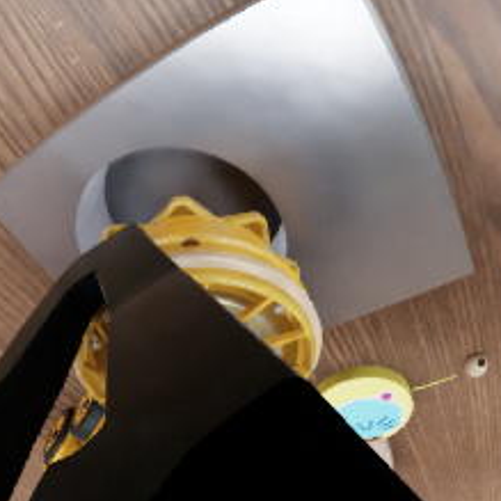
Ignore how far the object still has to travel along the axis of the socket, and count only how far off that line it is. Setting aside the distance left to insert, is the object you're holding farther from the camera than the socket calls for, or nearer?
Farther
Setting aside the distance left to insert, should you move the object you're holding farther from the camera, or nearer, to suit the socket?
Nearer
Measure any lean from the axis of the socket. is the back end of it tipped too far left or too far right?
right
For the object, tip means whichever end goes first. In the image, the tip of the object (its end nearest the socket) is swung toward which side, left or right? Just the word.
left
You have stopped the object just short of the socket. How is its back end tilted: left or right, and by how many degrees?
Right, 11°
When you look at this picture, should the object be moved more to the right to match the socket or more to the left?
left
